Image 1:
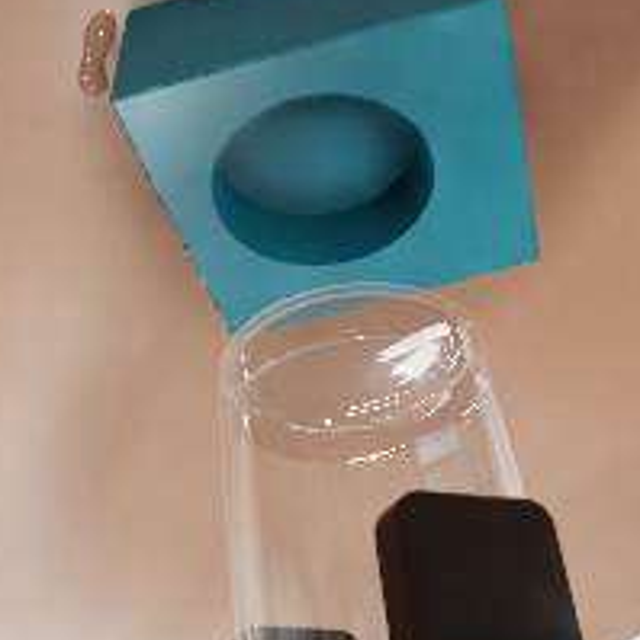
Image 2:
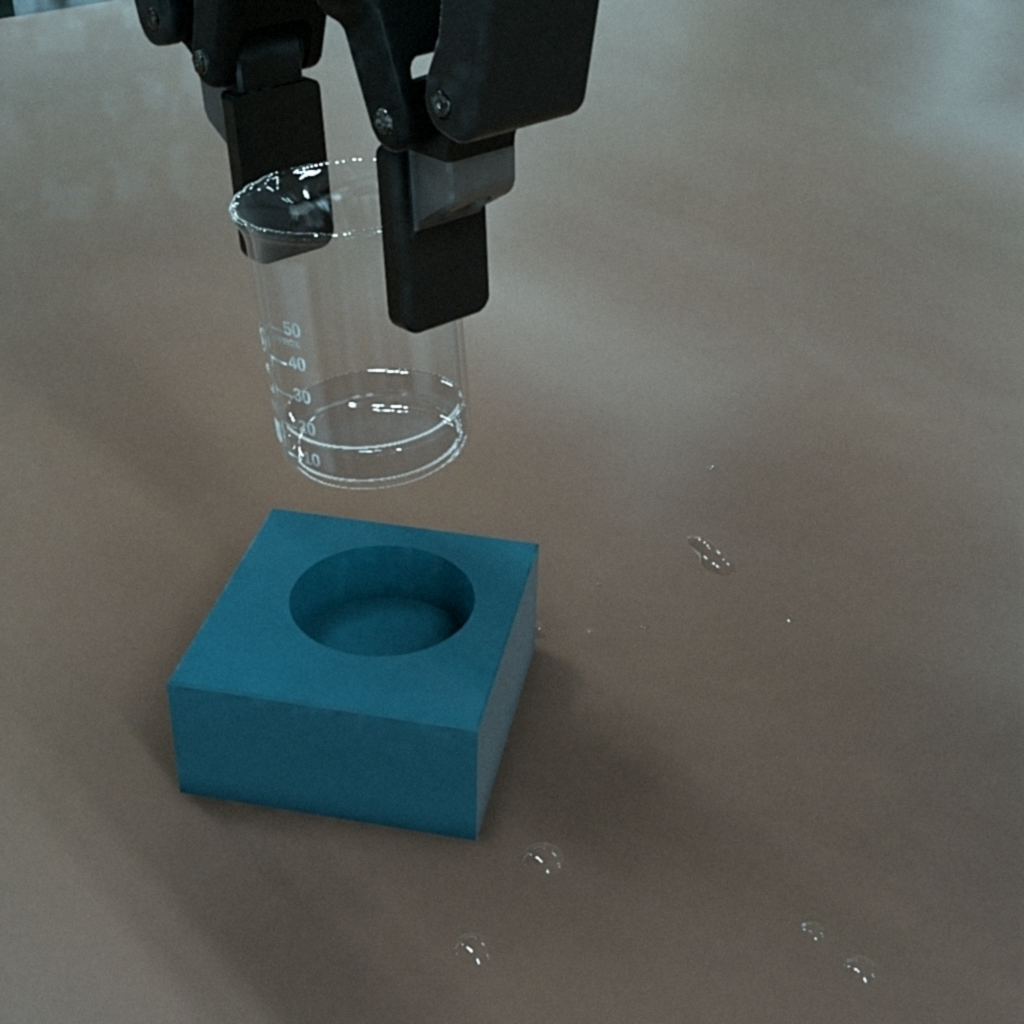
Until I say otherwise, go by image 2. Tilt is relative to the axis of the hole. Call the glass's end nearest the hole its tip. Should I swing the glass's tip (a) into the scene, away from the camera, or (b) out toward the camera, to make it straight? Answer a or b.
a

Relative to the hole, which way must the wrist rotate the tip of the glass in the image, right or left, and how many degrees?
Left, 5 degrees
